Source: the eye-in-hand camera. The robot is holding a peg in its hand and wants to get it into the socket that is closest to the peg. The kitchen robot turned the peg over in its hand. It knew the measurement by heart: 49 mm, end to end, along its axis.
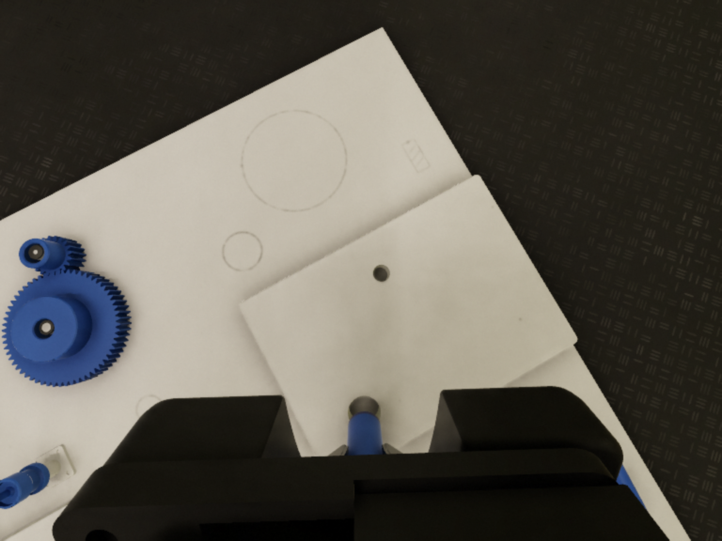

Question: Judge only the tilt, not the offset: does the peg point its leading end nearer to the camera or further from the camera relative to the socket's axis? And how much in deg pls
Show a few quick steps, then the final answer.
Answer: If it were straight, the peg would be seen about 19° from end-on
It's seen about 33° from end-on
Its back end leans 33 - 19 = 14° further from the camera, so its leading end points nearer to the camera
Answer: nearer, 14°

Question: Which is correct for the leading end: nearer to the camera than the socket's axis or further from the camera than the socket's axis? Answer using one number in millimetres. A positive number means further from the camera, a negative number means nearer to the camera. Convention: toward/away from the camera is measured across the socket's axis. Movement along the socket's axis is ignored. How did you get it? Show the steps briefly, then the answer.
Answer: Leading end at (364, 426), socket at (364, 412)
Gap along the axis ≈ 9.0 mm
Pushed straight in, it lands at (363, 419)
Its miss has a component of 7.1 px further from the camera
Scale that way ≈ 2.0 px/mm
Offset = 7.1 / 2.0 = 3.6 mm
Answer: 3.6

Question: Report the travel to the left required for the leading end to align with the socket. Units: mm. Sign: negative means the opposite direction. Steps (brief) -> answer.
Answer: Leading end at (364, 426), socket at (364, 412)
Gap along the axis ≈ 9.0 mm
Pushed straight in, it lands at (363, 419)
Its miss has a component of 0.8 px to the left
Scale that way ≈ 1.93 px/mm
Offset = 0.8 / 1.93 = 0.4 mm
Answer: -0.4

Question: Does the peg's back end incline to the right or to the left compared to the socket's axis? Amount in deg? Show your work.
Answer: Leading end at (364, 426)
20 mm back along its center line: (364, 453)
If it were straight, that would be at (365, 442)
The difference has a component of 1.0 px to the left
At about 2.31 px/mm, that's 1.0 / 2.31 = 0.4 mm
Its back end leans asin(0.4 / 20) = 1° that way, so its leading end points to the right
Answer: left, 1°

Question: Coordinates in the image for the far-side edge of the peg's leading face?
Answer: (365, 441)

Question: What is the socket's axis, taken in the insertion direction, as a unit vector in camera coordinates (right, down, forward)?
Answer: [-0.01, 0.09, 1.00]

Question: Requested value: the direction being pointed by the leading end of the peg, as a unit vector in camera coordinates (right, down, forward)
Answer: [0.00, -0.14, 0.99]
